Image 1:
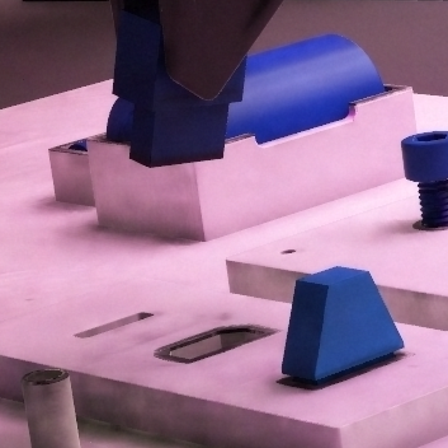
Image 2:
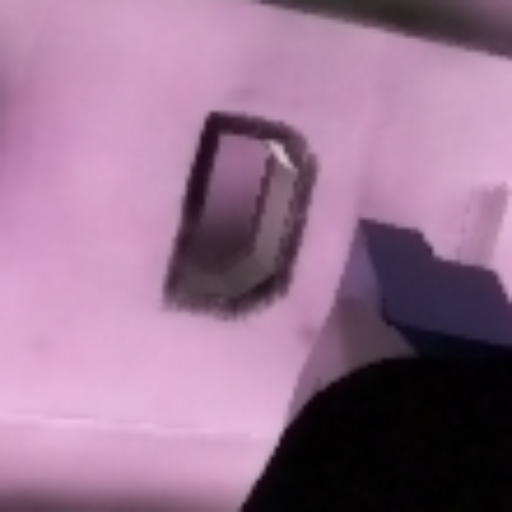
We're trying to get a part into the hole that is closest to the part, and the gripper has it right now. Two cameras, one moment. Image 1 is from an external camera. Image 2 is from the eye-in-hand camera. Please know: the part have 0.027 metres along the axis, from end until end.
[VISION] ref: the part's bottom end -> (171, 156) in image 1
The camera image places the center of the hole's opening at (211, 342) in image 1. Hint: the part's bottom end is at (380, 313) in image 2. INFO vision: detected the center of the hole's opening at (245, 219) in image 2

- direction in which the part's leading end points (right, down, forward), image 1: [-0.13, 0.94, 0.32]
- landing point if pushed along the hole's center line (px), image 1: (198, 342)

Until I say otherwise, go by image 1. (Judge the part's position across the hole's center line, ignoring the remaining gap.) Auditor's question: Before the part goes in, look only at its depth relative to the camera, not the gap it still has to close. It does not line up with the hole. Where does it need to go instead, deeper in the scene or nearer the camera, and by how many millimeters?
Nearer the camera, 0.9 mm

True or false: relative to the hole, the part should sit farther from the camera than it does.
False
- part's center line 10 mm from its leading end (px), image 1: (176, 103)

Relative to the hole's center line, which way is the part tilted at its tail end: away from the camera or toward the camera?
toward

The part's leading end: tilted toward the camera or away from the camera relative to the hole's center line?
away
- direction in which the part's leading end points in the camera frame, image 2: [-0.21, -0.31, 0.93]

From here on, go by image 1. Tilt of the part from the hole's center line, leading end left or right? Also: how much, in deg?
left, 13 degrees
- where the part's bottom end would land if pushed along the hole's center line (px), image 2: (267, 210)

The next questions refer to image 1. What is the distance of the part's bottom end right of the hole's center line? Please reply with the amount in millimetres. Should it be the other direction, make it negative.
-2.5

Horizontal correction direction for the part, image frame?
right
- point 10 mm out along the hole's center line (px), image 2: (271, 245)
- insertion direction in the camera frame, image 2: [-0.43, -0.22, 0.87]
